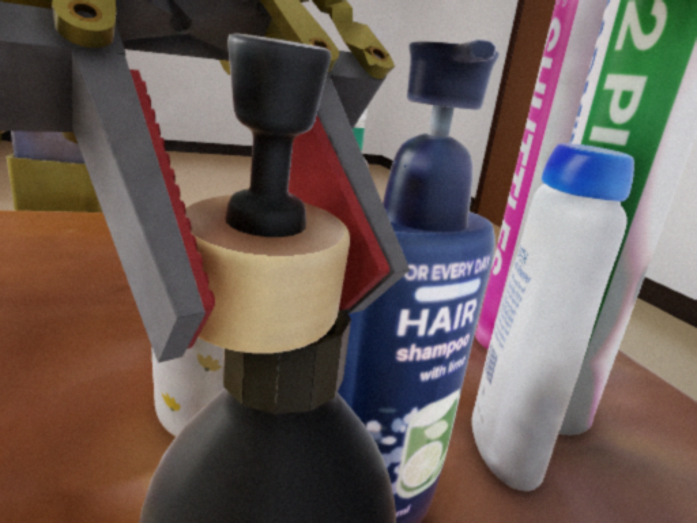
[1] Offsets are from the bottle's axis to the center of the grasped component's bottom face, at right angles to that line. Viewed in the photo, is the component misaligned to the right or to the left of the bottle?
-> Left
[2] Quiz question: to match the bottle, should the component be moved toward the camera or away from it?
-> Away from it
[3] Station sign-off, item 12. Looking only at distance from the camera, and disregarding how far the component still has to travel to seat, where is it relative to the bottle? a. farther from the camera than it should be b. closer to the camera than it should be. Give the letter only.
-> b
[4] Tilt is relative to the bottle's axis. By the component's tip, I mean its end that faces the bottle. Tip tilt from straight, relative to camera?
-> 5° away from the camera.
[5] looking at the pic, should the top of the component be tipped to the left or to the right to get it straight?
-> left
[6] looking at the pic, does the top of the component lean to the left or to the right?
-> right
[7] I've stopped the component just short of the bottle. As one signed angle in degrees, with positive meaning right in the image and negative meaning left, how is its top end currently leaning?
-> 2°
